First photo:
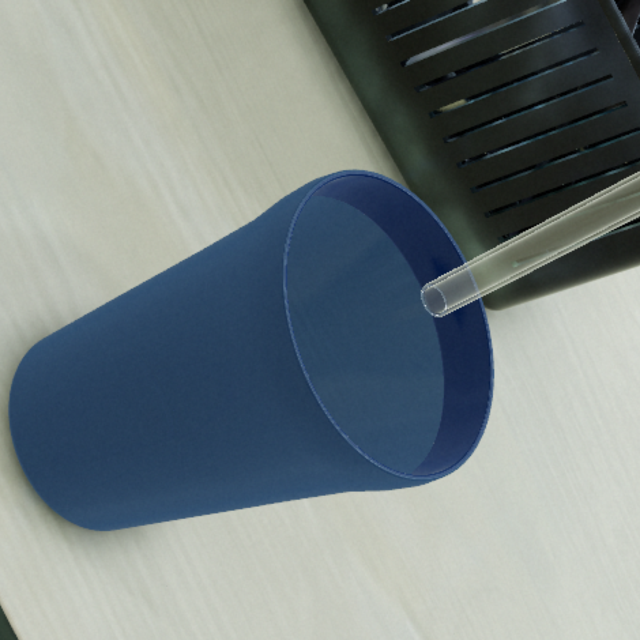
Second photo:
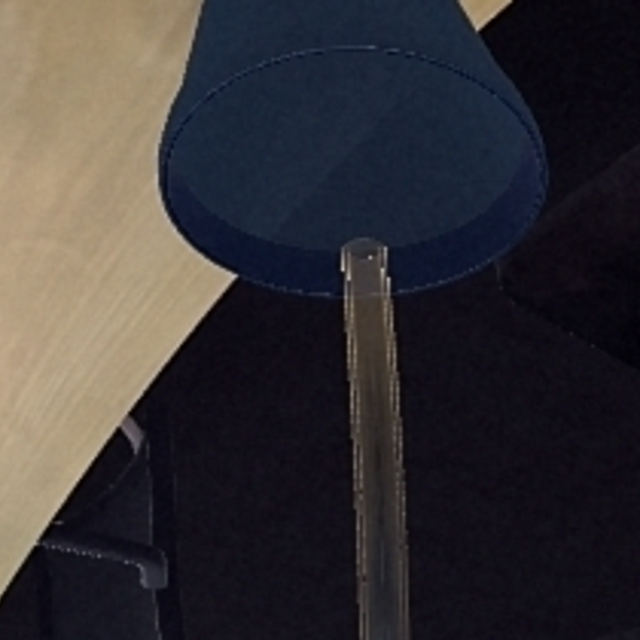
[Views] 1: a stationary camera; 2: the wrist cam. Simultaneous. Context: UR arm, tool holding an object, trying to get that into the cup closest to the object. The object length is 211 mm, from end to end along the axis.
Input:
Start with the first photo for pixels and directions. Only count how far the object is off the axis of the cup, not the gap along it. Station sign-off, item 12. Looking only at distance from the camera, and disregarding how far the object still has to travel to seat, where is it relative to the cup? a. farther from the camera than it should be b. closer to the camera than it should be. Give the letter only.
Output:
b

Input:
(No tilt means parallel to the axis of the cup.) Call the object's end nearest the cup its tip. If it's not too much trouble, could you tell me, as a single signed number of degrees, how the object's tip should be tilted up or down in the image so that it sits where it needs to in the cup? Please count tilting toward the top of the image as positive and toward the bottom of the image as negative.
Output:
+6.0°

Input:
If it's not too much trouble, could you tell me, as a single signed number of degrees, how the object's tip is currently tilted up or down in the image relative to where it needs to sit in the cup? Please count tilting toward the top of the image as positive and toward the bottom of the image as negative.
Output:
-6.0°

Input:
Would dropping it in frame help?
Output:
Yes

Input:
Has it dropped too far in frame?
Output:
No

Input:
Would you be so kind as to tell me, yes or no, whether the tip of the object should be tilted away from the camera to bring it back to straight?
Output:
No

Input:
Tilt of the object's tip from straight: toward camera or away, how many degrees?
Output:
Away, 4.8°

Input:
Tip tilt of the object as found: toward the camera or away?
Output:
As found, the tip is tilted 4.8° away from the camera.
